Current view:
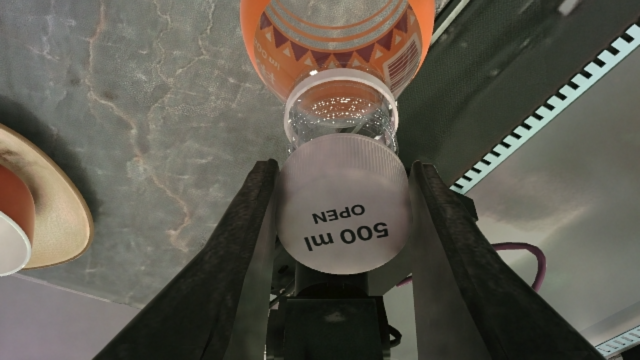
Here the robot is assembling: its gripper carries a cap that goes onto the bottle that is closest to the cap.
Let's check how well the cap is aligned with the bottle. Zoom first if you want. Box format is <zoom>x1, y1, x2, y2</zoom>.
<zoom>260, 80, 450, 270</zoom>
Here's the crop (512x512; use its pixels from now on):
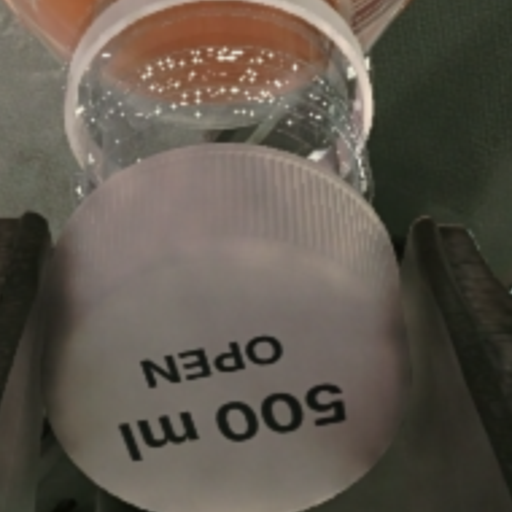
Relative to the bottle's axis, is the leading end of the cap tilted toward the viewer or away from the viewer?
Away
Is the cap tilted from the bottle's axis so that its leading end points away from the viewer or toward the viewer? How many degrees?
Away, 11 degrees
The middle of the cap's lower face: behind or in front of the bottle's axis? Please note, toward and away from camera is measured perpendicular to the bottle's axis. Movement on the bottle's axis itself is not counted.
Behind
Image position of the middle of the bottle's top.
[219, 214]
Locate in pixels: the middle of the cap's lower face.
[222, 293]
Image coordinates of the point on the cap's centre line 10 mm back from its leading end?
[224, 366]
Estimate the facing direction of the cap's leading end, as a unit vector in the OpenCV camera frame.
[0.02, -0.58, 0.82]
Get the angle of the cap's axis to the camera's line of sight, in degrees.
36 degrees
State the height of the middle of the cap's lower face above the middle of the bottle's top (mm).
8.2 mm
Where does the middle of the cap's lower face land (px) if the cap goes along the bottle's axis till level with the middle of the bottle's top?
[220, 227]
